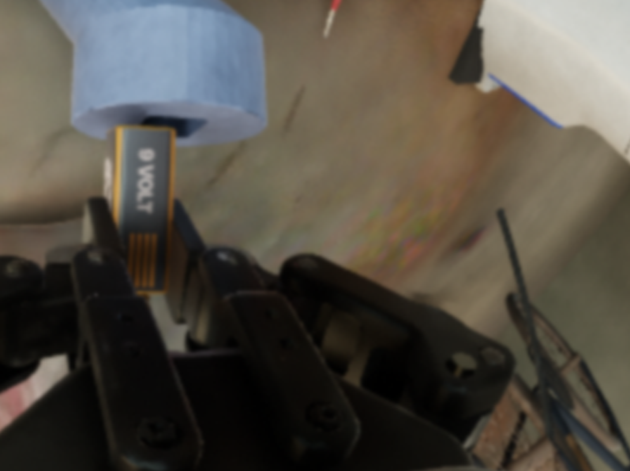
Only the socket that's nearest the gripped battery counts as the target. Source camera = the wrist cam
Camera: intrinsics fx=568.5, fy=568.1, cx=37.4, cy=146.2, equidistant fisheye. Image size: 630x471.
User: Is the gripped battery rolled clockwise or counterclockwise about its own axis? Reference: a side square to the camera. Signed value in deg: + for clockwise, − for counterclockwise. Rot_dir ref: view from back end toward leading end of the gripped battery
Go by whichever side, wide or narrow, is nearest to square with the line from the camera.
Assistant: 10
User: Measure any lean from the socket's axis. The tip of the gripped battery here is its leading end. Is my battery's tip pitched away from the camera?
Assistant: No.
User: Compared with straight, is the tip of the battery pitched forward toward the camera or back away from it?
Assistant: The tip is pitched forward toward the camera.
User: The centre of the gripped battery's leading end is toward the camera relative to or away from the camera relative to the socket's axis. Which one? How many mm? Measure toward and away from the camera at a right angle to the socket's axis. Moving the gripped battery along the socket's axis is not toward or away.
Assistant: Can't tell exactly from this view: somewhere between 14.0 mm toward and 0.0 mm. A closer look or another angle would help.
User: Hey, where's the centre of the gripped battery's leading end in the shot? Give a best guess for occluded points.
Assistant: [139, 129]
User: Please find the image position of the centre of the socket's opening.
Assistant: [168, 127]
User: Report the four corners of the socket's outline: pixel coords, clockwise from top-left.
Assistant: [147, 115], [211, 119], [186, 138], [131, 135]
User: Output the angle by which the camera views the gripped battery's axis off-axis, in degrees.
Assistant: 86°
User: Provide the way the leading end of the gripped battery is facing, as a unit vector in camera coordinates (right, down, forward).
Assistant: [0.04, -1.00, 0.04]
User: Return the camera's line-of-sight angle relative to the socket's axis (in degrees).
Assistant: 77°
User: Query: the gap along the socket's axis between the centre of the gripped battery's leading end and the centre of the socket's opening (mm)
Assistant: 2.9 mm
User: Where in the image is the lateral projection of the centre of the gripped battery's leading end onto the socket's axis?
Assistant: [168, 137]
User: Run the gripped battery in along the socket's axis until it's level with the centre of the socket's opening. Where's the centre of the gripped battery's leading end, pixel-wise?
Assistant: [139, 119]
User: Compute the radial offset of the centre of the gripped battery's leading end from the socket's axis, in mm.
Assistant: 13.1 mm
